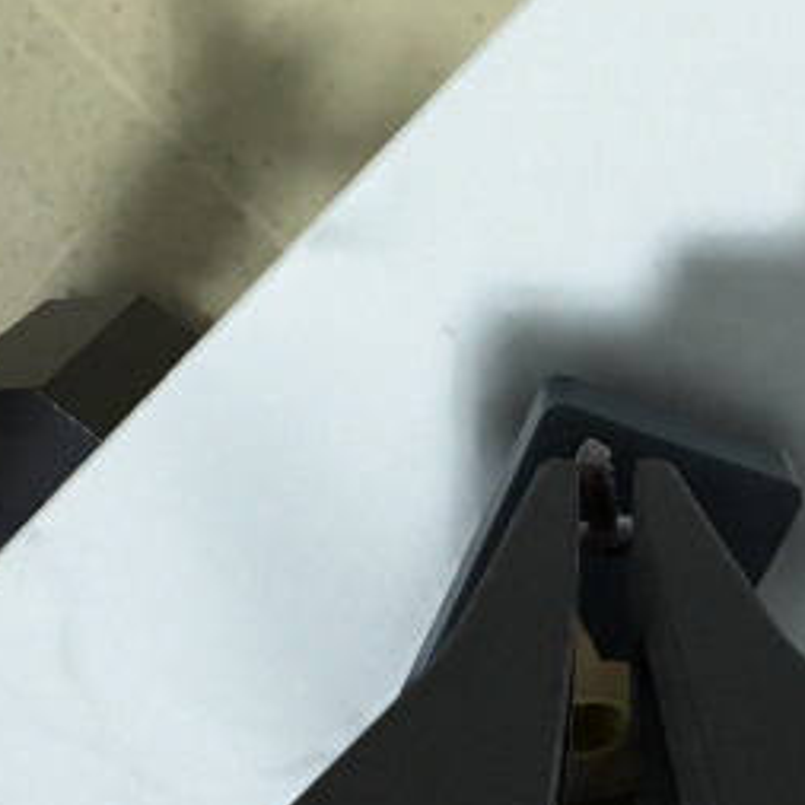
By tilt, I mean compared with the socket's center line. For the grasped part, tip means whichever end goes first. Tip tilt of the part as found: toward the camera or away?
As found, the tip is tilted 6° toward the camera.

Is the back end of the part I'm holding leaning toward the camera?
No.

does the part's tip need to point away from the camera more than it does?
yes

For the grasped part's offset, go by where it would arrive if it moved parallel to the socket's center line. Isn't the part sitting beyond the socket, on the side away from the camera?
Yes

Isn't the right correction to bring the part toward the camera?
Yes

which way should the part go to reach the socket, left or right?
left
